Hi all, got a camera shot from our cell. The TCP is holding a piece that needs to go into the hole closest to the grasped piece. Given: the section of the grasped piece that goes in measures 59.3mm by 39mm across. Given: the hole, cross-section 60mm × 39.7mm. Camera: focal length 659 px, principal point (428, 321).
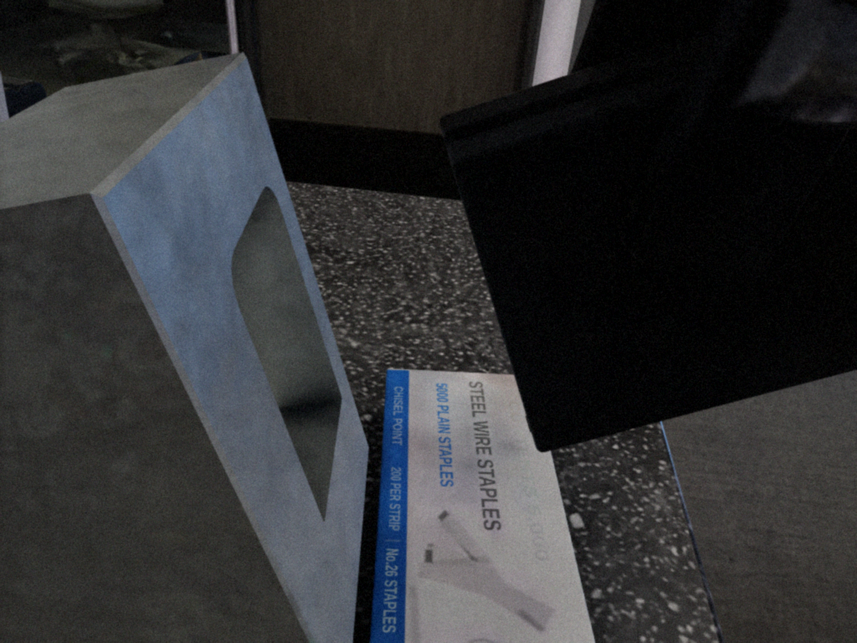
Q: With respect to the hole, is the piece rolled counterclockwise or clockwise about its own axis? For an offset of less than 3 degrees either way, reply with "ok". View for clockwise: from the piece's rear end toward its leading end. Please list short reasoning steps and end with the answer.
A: Across its leading end, its midline runs from (440, 139) to (518, 394)
Matched to the hole, that would run from (440, 139) to (518, 392)
So it's rolled about 1° clockwise
Answer: ok
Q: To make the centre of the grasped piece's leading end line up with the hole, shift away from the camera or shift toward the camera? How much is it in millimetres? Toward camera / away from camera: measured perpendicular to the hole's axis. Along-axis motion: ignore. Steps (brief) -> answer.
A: Leading end at (484, 281), hole at (297, 348)
Gap along the axis ≈ 39.8 mm
Pushed straight in, it lands at (287, 313)
Its miss has a component of 3.5 px toward the camera
Scale that way ≈ 1.42 px/mm
Offset = 3.5 / 1.42 = 2.5 mm
Answer: Away, 2.5 mm
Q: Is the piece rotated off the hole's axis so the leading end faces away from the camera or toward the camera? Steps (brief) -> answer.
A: If it were straight, the piece would be seen about 91° from end-on
It's seen about 89° from end-on
Its rear end leans 91 - 89 = 2° toward the camera, so its leading end points away from the camera
Answer: Away
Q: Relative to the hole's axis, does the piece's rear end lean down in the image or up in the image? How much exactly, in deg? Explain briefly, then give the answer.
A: Leading end at (484, 281)
50 mm back along its center line: (740, 203)
If it were straight, that would be at (745, 238)
The difference has a component of 34.5 px up in the image
At about 5.31 px/mm, that's 34.5 / 5.31 = 6.5 mm
Its rear end leans asin(6.5 / 50) = 7° that way, so its leading end points down in the image
Answer: Up, 7 degrees
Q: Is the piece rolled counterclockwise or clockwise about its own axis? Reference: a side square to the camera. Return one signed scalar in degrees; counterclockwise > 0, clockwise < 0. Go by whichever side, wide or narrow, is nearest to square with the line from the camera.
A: 29
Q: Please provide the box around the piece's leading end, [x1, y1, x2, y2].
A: [433, 110, 535, 455]
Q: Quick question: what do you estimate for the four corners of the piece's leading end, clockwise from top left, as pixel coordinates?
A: (433, 110), (504, 345), (535, 455), (449, 176)
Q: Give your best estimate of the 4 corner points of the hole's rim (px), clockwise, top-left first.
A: (270, 176), (342, 398), (324, 523), (223, 268)
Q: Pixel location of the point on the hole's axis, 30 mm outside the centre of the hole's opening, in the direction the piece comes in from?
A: (441, 325)
